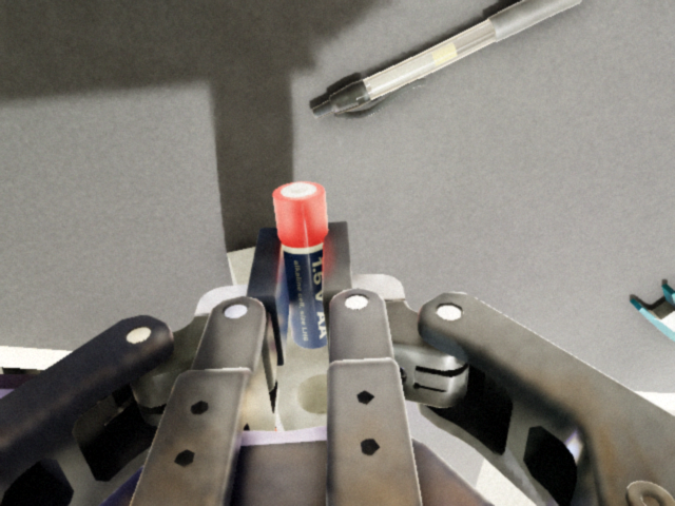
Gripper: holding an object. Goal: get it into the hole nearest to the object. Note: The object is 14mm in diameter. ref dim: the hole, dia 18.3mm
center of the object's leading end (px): (314, 335)
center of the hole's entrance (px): (321, 393)
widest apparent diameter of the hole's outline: 52 px
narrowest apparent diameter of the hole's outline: 39 px
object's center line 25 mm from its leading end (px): (307, 268)
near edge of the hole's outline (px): (324, 413)
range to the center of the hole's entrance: 17.6 cm
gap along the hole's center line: 27.8 mm
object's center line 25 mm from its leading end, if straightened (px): (307, 269)
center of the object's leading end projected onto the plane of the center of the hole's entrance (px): (320, 397)
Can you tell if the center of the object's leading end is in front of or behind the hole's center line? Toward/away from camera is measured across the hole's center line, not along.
in front
